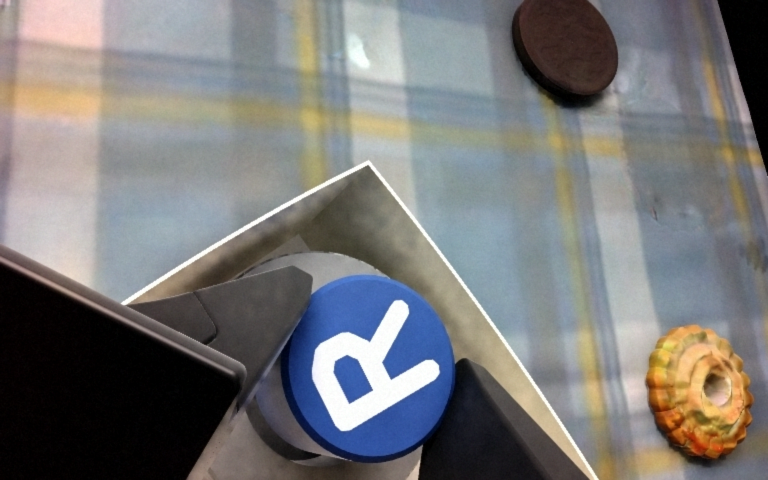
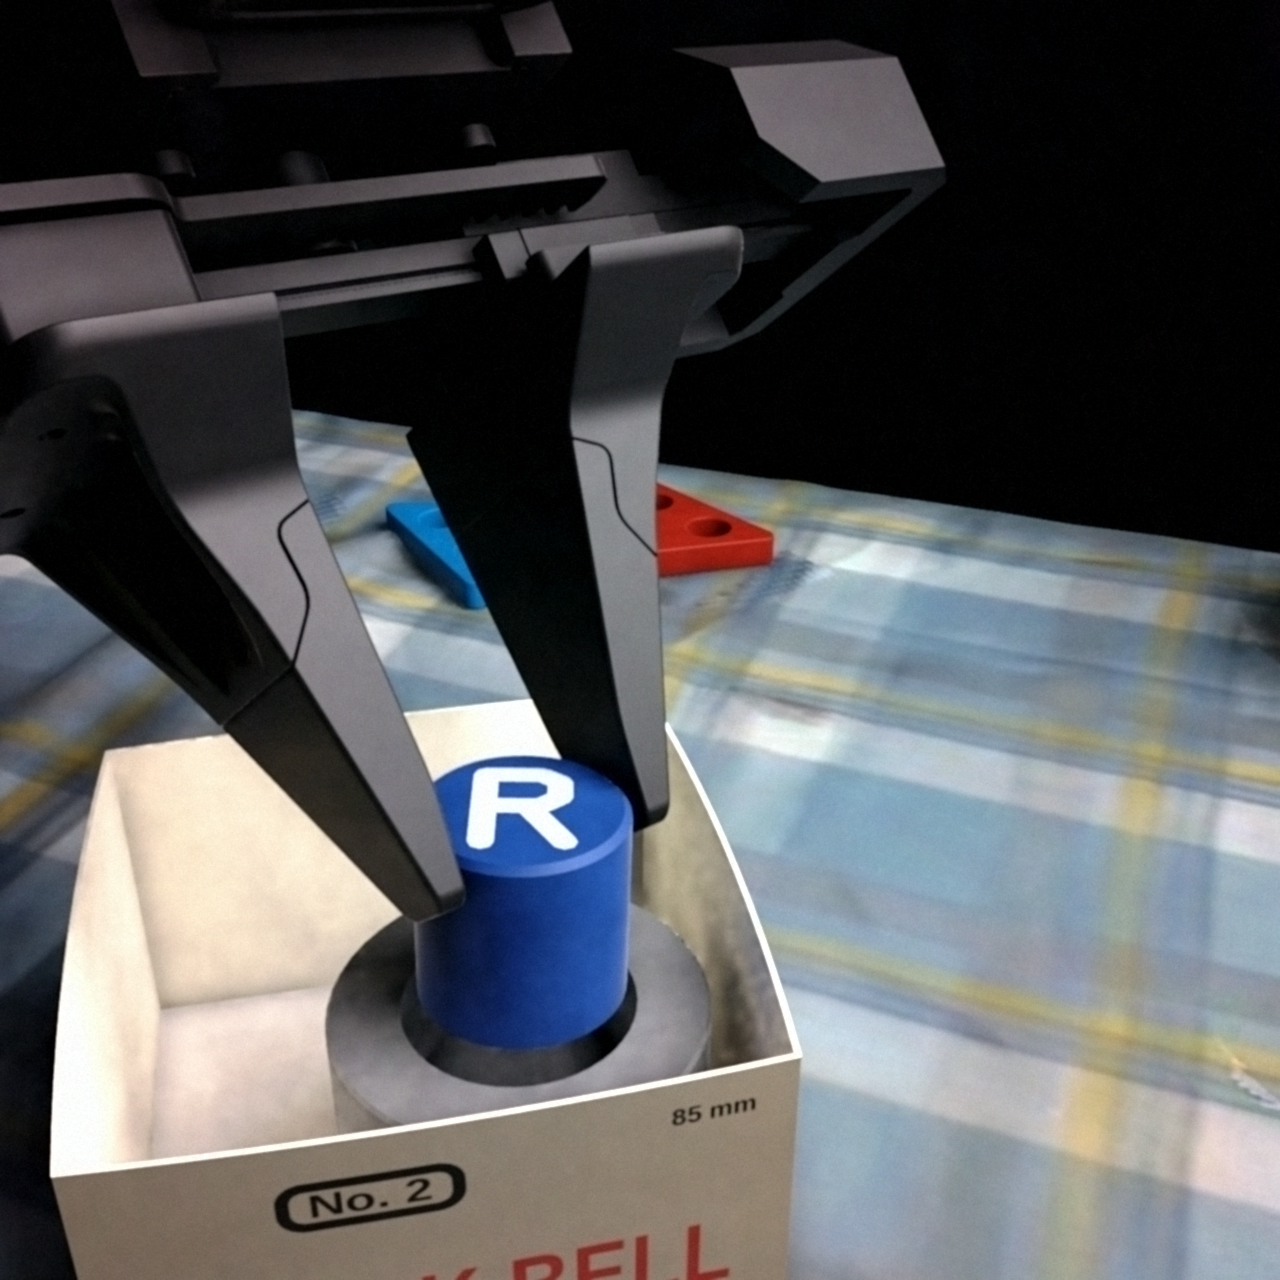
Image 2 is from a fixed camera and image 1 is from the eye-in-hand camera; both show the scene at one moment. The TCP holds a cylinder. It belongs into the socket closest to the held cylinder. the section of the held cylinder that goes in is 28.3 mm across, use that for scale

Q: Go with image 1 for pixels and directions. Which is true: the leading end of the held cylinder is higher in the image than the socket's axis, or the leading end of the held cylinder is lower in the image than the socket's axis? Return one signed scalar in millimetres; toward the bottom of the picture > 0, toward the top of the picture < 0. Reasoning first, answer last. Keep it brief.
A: Leading end at x=326, y=376, socket at x=323, y=379
Gap along the axis ≈ 2.7 mm
Pushed straight in, it lands at x=321, y=377
Its miss has a component of 2.4 px toward the top of the picture
Scale that way ≈ 5.18 px/mm
Offset = 2.4 / 5.18 = 0.5 mm
Answer: -0.5
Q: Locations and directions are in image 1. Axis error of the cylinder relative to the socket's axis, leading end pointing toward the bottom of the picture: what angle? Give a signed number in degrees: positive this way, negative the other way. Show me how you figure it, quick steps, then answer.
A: Leading end at x=326, y=376
20 mm back along its center line: x=355, y=369
If it were straight, that would be at x=362, y=370
The difference has a component of 1.7 px toward the top of the picture
At about 6.22 px/mm, that's 1.7 / 6.22 = 0.3 mm
Its back end leans asin(0.3 / 20) = 1° that way, so its leading end points toward the bottom of the picture
Answer: 1
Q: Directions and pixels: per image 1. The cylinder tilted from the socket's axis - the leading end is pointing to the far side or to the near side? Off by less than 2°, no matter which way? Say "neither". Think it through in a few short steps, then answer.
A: If it were straight, the cylinder would be seen about 18° from end-on
It's seen about 14° from end-on
Its back end leans 18 - 14 = 4° to the near side, so its leading end points to the far side
Answer: Far side
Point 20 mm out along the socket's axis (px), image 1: x=358, y=373
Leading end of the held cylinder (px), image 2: x=522, y=985
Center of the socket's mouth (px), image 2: x=519, y=1000
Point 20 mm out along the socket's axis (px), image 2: x=513, y=885
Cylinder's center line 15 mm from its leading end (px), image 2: x=522, y=894
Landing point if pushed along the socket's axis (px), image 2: x=523, y=1000
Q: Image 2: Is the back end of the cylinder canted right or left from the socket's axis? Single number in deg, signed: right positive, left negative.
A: 2
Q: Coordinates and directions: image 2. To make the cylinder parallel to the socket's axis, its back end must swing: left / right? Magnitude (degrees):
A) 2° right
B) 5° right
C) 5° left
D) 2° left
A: D
